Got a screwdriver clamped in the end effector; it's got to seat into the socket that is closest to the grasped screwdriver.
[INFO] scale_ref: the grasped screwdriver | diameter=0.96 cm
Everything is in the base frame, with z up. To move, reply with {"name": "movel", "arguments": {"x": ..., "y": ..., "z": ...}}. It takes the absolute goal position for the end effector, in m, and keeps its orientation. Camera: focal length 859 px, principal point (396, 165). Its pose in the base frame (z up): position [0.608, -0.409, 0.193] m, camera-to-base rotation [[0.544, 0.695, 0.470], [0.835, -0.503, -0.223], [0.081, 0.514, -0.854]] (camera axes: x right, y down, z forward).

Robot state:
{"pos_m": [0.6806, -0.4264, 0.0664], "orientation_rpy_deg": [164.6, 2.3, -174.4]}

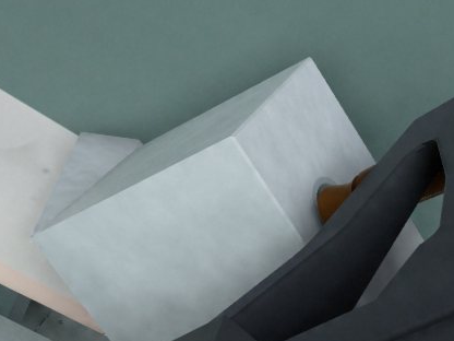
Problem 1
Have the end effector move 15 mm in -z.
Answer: {"name": "movel", "arguments": {"x": 0.6806, "y": -0.4264, "z": 0.0514}}

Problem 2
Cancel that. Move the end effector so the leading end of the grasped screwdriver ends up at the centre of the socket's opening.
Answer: {"name": "movel", "arguments": {"x": 0.6848, "y": -0.4293, "z": 0.0585}}
